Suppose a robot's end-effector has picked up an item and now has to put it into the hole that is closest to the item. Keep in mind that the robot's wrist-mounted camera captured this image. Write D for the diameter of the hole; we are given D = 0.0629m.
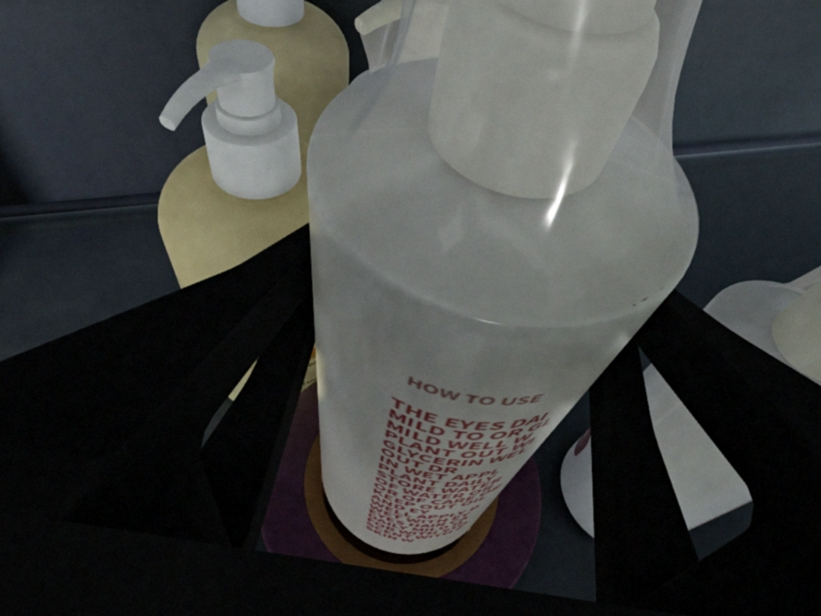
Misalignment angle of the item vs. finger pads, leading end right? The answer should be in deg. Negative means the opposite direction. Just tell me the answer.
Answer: -1

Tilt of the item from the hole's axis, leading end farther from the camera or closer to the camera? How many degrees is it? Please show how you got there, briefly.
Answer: If it were straight, the item would be seen about 21° from end-on
It's seen about 20° from end-on
Its top leans 21 - 20 = 1° closer to the camera, so its leading end points farther from the camera
Answer: 1 deg farther

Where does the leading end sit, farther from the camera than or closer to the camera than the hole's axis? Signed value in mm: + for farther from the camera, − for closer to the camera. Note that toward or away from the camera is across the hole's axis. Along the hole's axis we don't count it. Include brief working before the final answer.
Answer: Leading end at (406, 465), hole at (403, 476)
Gap along the axis ≈ 21.7 mm
Pushed straight in, it lands at (400, 485)
Its miss has a component of 9.3 px closer to the camera
Scale that way ≈ 2.54 px/mm
Offset = 9.3 / 2.54 = 3.7 mm
Answer: -3.7

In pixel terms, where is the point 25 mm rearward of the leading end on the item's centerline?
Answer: (415, 438)

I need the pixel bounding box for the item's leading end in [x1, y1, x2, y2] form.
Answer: [322, 390, 488, 554]

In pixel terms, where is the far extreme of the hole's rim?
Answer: (425, 407)

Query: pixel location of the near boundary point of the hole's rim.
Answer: (377, 559)

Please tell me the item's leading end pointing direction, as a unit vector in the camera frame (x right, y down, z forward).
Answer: [-0.13, 0.56, 0.82]

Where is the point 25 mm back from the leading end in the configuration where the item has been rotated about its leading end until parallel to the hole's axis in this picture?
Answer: (415, 437)
